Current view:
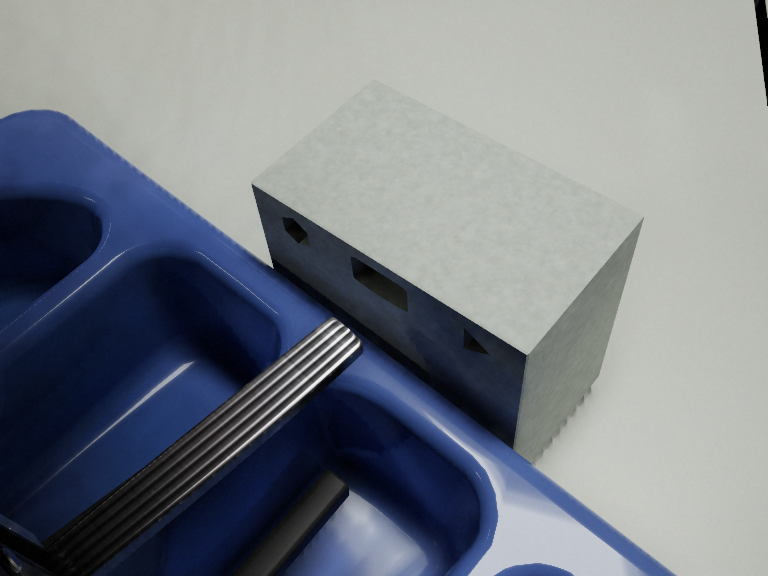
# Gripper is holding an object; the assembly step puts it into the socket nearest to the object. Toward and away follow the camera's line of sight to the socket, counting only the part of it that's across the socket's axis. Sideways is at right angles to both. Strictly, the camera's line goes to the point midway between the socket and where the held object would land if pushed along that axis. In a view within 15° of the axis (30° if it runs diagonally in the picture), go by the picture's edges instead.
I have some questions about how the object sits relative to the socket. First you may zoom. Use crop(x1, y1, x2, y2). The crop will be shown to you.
crop(140, 226, 490, 576)
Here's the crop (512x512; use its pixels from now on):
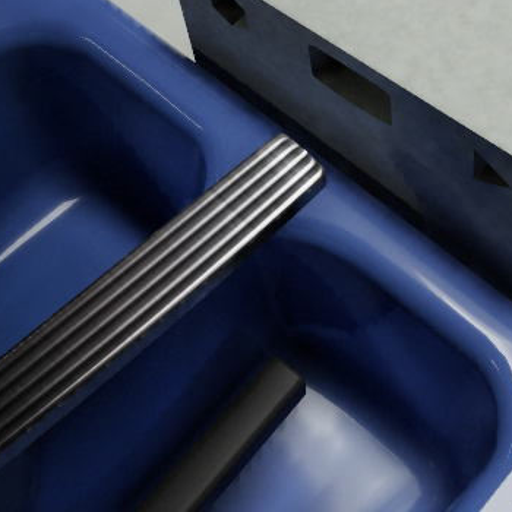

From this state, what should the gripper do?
Tilt the object's tail end 5.2° to the right and 5.3° toward the viewer, pivoting on its leading end. Move the object 3.2 mm to the left. Then slide it straight in.

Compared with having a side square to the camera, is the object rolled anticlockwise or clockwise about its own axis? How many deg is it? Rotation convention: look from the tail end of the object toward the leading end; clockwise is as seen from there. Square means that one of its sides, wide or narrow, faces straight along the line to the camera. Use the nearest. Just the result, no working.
anticlockwise, 27.2°
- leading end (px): (306, 156)
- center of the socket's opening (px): (350, 85)
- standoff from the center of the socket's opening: 15.0 mm
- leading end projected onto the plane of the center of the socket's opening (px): (363, 98)
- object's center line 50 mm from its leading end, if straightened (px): (85, 379)
